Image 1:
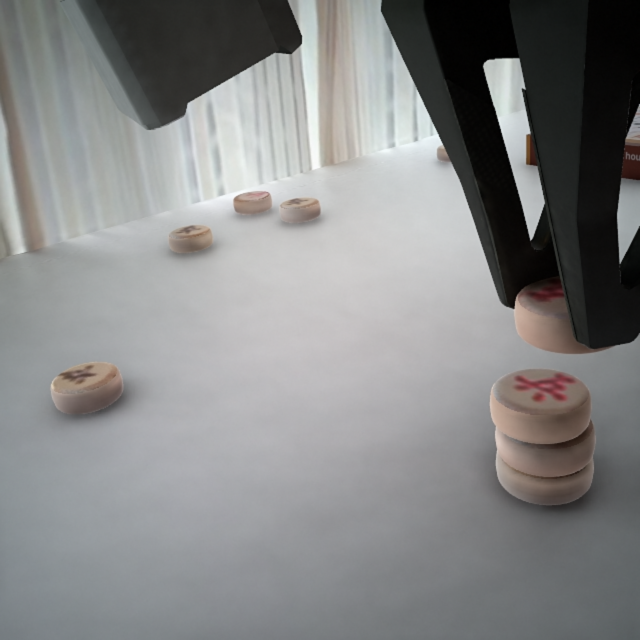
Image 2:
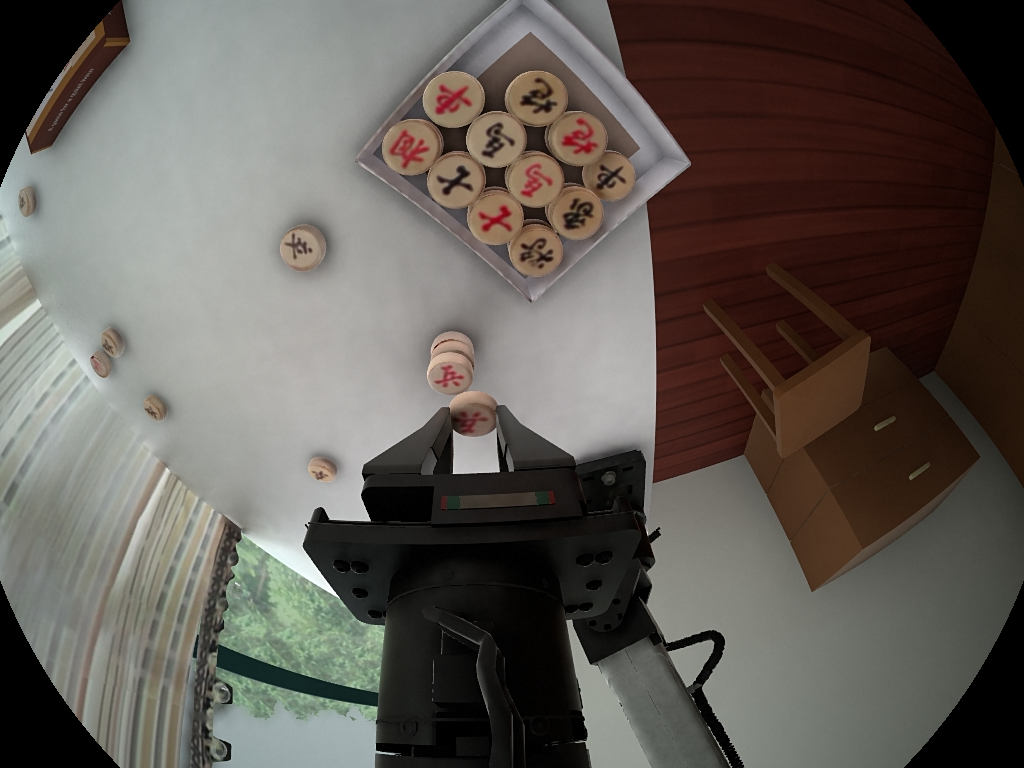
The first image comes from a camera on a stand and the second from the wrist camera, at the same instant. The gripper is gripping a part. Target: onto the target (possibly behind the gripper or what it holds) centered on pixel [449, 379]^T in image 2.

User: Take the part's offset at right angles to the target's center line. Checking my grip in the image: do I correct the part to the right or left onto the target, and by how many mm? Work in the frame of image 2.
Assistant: Left, 13.5 mm
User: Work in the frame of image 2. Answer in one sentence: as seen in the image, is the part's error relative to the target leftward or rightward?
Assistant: Its error is rightward.
